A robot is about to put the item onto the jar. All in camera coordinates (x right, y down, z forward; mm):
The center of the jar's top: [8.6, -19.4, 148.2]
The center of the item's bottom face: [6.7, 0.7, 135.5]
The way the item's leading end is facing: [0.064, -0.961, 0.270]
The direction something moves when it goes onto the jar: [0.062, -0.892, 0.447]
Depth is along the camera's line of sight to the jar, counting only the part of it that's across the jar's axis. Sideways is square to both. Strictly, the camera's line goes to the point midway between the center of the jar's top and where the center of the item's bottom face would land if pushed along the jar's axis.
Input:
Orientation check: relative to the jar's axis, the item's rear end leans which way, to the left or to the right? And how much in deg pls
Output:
0°
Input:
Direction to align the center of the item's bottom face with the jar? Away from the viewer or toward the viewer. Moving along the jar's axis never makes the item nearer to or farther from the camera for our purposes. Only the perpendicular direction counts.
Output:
Away
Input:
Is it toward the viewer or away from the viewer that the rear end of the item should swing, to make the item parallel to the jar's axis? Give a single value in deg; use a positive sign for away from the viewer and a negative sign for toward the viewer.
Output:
-11
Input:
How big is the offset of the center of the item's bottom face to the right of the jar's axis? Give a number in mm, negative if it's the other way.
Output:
-0.4
